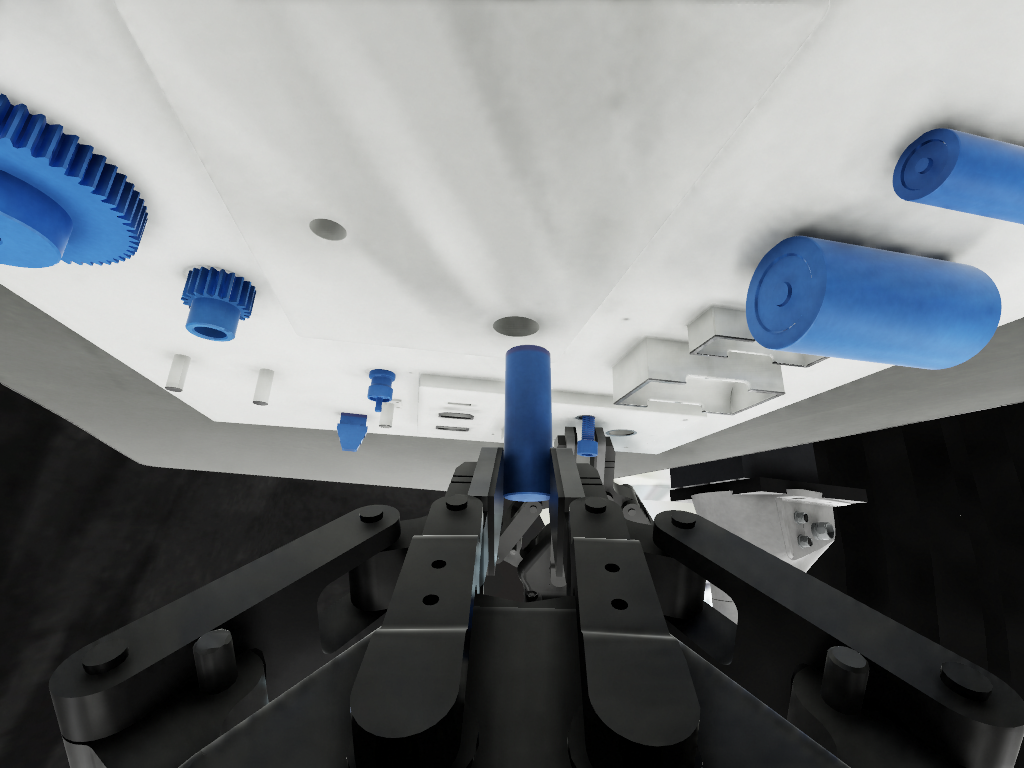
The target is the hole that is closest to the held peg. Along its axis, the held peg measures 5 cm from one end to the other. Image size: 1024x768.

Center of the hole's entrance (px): (516, 327)
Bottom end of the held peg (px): (527, 353)
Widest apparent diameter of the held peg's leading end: 45 px
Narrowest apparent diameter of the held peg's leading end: 19 px
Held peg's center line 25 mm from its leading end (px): (527, 421)
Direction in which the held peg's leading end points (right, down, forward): [0.01, -0.93, 0.37]
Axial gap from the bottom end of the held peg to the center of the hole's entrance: 10.7 mm
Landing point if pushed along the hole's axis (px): (528, 326)
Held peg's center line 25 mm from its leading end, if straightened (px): (526, 422)
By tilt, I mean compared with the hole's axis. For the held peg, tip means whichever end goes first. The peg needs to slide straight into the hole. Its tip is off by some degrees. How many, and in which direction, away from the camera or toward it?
2.8 degrees, away from the camera.
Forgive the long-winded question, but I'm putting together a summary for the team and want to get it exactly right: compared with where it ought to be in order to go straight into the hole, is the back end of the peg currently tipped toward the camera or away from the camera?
Toward
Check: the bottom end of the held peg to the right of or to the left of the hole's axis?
Right
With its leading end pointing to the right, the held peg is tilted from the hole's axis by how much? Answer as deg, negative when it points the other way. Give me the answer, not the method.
-1.1
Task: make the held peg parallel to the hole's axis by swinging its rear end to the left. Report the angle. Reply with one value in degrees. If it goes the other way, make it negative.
1.1
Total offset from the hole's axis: 4.5 mm
